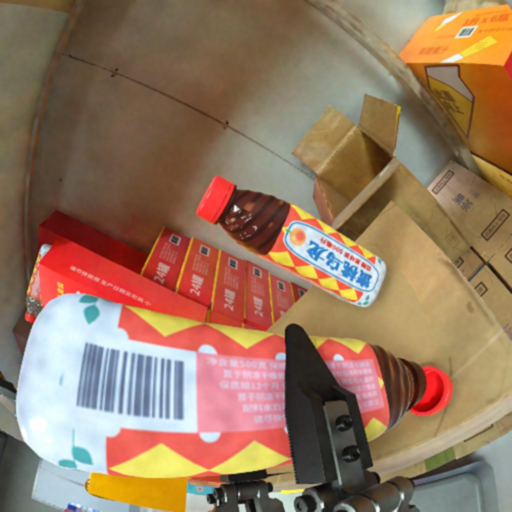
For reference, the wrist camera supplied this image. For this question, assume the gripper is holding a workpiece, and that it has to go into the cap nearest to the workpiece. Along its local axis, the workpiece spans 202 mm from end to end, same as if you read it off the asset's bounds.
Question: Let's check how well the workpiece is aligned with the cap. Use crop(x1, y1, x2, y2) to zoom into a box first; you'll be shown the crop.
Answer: crop(240, 240, 500, 500)
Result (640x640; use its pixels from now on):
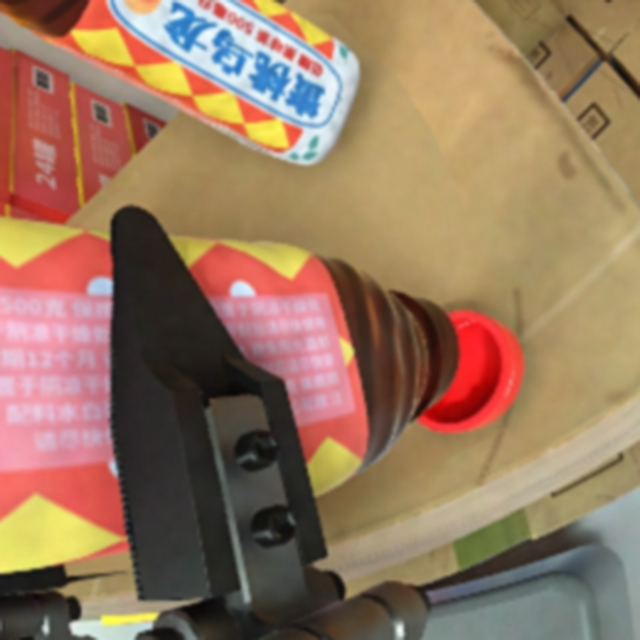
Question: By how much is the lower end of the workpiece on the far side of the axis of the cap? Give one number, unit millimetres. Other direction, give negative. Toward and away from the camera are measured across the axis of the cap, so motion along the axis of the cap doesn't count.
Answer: 1
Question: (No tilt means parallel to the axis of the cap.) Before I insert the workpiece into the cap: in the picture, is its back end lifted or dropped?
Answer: Dropped
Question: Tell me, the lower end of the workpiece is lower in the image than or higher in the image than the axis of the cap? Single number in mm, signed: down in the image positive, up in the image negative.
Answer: -3
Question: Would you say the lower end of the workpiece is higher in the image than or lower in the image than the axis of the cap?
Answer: Higher
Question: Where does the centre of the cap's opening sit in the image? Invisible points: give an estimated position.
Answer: (453,371)
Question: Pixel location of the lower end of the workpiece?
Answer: (408,354)
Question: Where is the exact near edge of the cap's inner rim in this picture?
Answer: (500,377)
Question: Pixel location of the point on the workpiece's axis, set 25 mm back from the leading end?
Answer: (358,366)
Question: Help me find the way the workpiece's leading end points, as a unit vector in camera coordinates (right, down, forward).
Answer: [0.89, 0.22, 0.39]
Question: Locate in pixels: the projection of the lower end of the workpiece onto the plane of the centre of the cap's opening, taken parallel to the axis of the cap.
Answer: (453,362)
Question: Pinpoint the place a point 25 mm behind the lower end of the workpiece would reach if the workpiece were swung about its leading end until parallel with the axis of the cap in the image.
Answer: (363,346)
